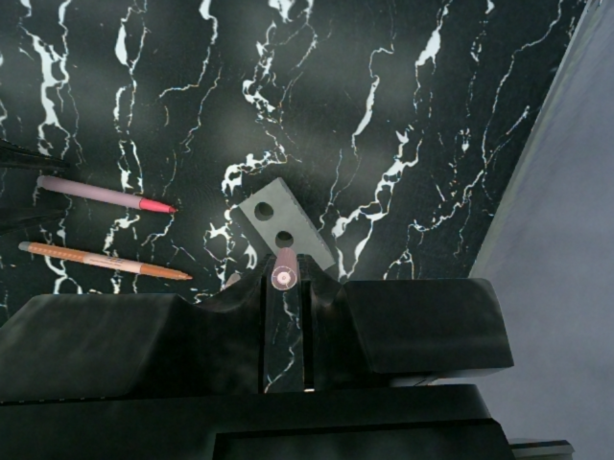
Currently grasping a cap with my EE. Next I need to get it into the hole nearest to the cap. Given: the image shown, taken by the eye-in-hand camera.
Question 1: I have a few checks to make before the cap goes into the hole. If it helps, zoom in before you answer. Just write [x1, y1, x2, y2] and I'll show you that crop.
[250, 210, 350, 310]
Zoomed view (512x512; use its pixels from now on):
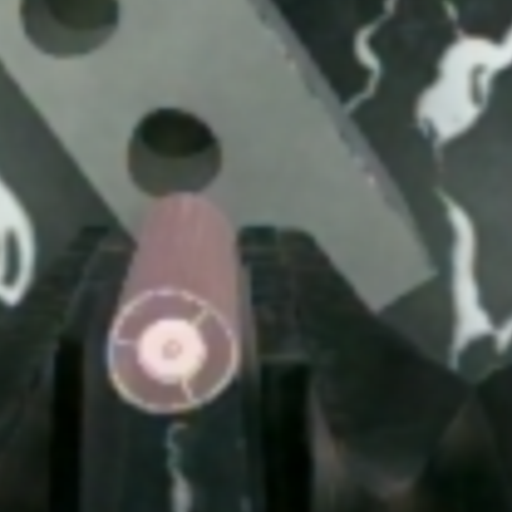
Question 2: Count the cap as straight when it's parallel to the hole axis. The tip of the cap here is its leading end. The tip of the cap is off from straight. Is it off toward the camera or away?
away
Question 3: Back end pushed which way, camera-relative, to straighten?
Away from the camera.
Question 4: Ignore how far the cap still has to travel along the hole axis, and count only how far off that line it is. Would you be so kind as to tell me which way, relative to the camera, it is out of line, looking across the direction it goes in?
Away from the camera
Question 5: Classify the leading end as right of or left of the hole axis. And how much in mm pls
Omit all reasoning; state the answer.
Right, 3.4 mm
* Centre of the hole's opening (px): (172, 155)
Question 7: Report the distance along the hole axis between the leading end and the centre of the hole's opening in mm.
Can't tell exactly at this size: roughly 20 to 39 mm. A closer look would help.
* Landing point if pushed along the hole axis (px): (193, 173)
